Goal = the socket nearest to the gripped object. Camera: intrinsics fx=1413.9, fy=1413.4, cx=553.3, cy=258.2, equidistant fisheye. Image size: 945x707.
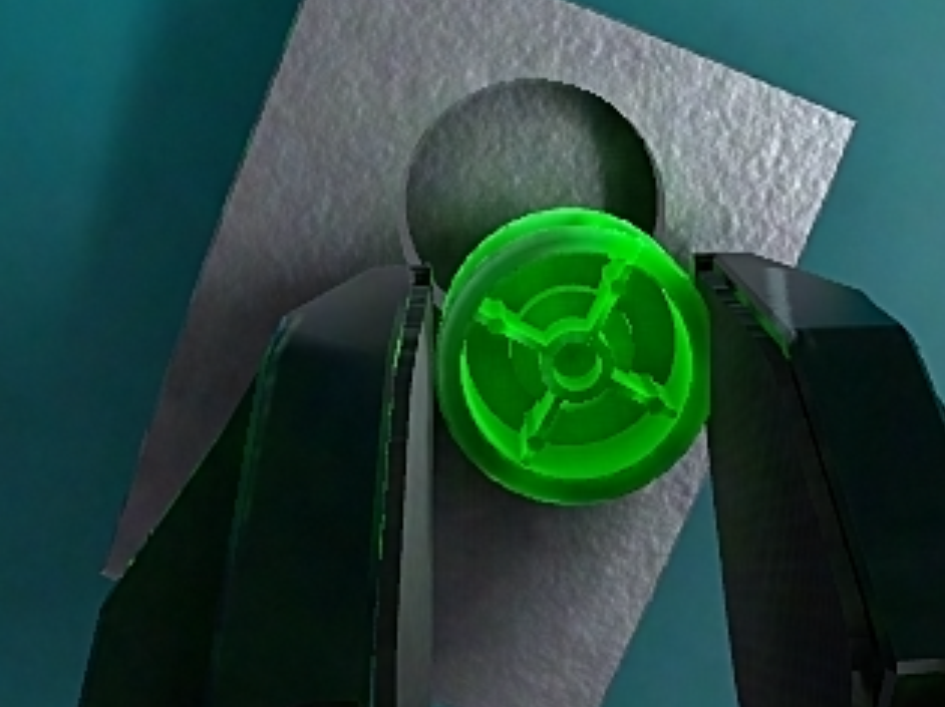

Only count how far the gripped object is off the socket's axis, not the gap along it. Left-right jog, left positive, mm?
2.9 mm
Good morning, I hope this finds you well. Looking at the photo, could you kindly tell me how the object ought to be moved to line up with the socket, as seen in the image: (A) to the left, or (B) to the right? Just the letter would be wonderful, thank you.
A
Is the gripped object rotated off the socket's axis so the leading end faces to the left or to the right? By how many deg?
1.3° left
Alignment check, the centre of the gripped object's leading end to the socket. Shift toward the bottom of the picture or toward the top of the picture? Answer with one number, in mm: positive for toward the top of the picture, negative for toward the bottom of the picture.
9.3
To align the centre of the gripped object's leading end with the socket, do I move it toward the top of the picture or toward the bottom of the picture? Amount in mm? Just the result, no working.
9.3 mm up
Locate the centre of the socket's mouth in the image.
(531, 213)
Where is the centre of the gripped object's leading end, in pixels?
(568, 335)
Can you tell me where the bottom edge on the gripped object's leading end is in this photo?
(568, 459)
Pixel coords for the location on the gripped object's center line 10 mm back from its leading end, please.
(575, 362)
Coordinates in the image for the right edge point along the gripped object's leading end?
(695, 334)
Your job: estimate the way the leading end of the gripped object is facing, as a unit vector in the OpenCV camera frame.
[-0.04, -0.14, 0.99]
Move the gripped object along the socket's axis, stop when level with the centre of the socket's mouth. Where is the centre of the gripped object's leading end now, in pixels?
(567, 327)
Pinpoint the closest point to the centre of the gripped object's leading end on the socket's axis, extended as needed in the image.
(531, 219)
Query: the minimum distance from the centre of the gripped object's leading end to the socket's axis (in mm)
9.8
